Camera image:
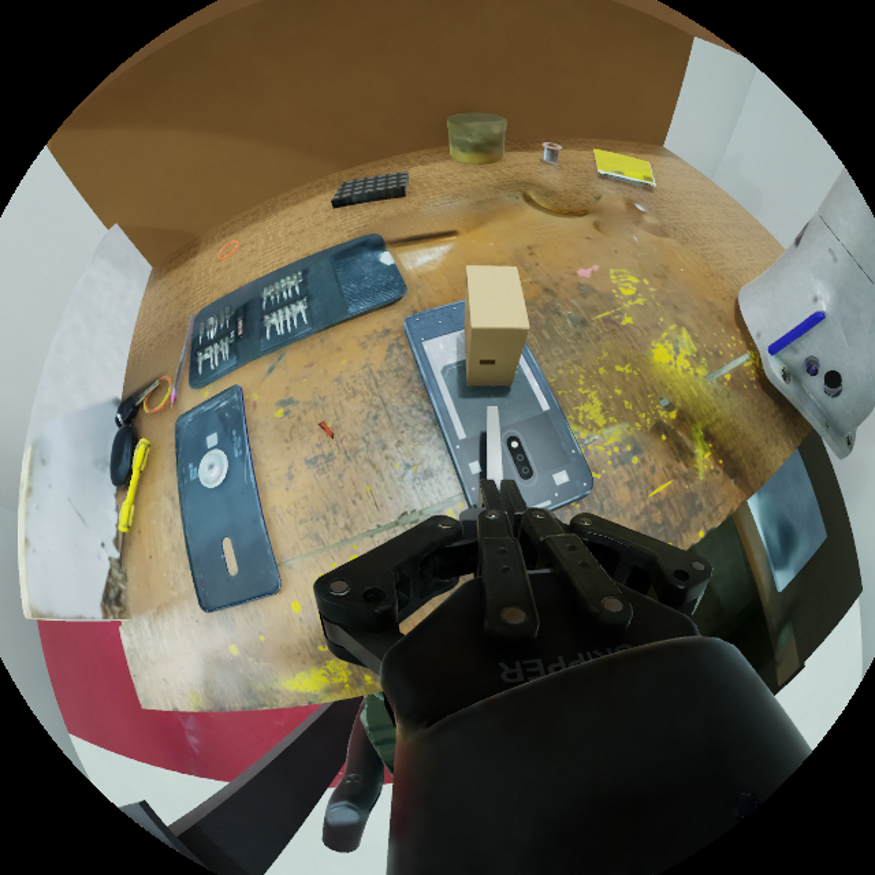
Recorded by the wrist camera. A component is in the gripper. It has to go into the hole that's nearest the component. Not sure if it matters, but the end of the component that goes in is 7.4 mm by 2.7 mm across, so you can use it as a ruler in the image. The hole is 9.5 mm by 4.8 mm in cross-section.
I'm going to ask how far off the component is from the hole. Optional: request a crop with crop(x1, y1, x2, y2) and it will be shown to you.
crop(410, 330, 560, 480)
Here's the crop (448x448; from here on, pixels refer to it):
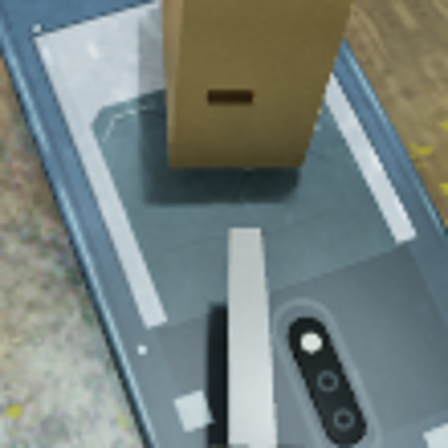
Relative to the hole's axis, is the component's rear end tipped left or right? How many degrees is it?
Left, 1°
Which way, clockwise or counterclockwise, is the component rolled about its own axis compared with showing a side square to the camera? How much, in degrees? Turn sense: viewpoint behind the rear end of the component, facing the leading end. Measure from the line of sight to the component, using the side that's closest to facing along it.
Can't tell exactly from this view: probably between 25° clockwise and 22° counterclockwise. A closer look or another angle would help.
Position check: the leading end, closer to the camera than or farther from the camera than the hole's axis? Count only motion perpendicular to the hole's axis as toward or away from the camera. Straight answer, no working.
Farther
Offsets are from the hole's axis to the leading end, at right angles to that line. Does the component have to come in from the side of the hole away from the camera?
Yes
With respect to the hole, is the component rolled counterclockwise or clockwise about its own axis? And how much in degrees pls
Unclear from this view: somewhere between 16° clockwise and 31° counterclockwise. I'd look again from closer, or from another side.
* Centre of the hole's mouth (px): x=230, y=97
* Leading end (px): x=245, y=229
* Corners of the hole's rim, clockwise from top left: x=207, y=91, x=255, y=90, x=253, y=104, x=206, y=104
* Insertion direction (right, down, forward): [0.00, -0.94, 0.35]
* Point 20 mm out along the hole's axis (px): x=238, y=186
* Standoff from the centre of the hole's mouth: 28.0 mm
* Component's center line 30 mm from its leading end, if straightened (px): x=255, y=383
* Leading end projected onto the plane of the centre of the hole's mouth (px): x=234, y=103
